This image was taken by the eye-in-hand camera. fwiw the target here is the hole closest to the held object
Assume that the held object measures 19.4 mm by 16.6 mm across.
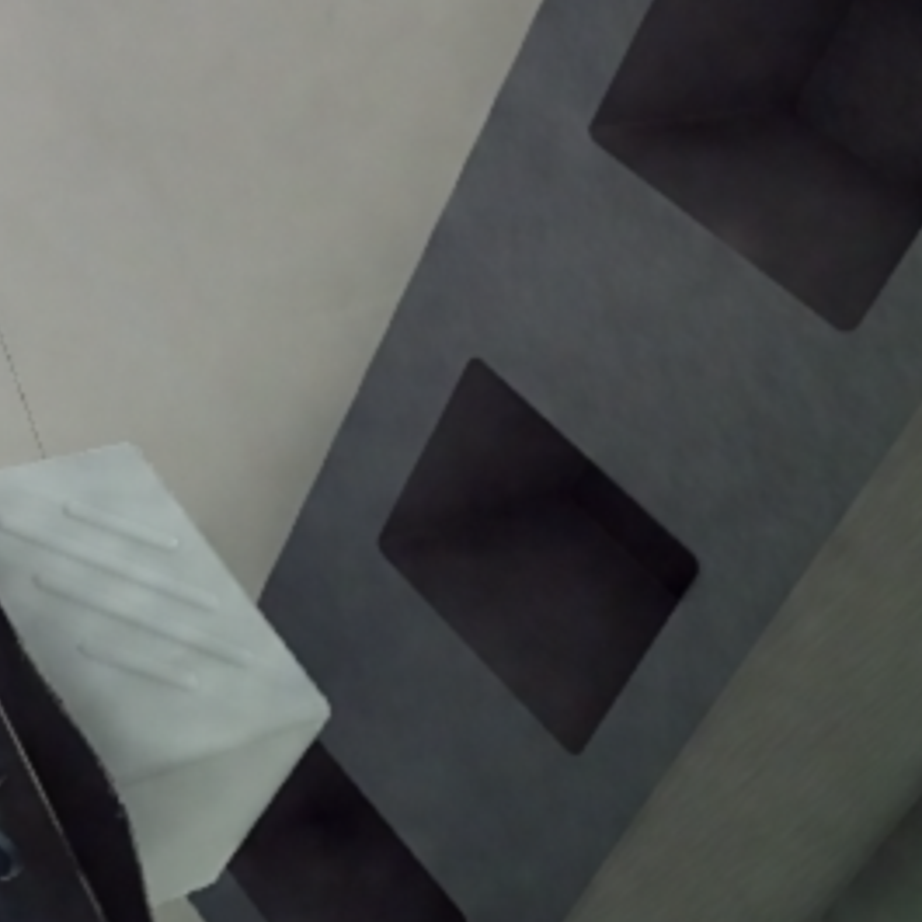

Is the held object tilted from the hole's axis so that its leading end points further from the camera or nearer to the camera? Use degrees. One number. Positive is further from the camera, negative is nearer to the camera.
0
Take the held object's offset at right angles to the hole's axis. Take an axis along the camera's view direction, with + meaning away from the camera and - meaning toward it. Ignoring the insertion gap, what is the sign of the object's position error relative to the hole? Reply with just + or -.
-
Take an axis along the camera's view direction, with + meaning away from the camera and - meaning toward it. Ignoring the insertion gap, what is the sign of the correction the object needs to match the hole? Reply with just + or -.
+
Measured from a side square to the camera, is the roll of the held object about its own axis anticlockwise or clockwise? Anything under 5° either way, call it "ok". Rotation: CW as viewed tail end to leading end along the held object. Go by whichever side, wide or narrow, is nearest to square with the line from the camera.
Anticlockwise
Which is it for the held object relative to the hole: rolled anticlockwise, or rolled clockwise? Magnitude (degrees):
Clockwise, 6°
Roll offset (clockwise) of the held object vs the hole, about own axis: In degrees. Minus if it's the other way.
+6
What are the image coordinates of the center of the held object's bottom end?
(176, 660)
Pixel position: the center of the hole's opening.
(524, 554)
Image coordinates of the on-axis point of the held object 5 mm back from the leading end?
(105, 680)
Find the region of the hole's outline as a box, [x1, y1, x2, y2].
[374, 351, 703, 761]
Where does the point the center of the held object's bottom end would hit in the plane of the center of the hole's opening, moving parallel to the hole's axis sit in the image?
(583, 547)
